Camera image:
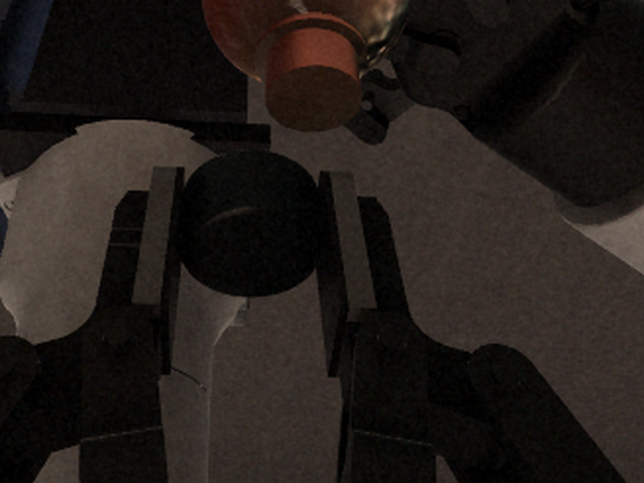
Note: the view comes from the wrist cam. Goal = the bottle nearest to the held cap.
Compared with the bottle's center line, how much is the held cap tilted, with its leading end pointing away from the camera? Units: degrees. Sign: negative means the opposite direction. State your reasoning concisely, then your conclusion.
If it were straight, the held cap would be seen about 54° from end-on
It's seen about 47° from end-on
Its rear end leans 54 - 47 = 7° nearer to the camera, so its leading end points further from the camera
Answer: 7
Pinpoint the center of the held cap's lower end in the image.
(251,198)
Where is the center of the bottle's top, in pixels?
(313,100)
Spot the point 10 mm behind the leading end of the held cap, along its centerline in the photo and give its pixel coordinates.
(250,232)
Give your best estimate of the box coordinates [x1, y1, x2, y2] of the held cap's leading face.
[184, 148, 318, 242]
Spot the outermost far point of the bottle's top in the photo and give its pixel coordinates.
(313,132)
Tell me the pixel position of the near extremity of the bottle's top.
(314,65)
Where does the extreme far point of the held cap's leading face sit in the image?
(254,243)
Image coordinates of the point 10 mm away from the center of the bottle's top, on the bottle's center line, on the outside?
(316,129)
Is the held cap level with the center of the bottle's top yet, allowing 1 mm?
No
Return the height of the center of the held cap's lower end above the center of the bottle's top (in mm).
31.3
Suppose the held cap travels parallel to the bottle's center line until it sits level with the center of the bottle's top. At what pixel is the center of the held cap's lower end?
(252,98)
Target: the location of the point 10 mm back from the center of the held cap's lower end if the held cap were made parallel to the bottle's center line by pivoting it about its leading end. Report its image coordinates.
(250,236)
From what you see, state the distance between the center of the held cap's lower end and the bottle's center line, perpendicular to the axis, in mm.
16.0
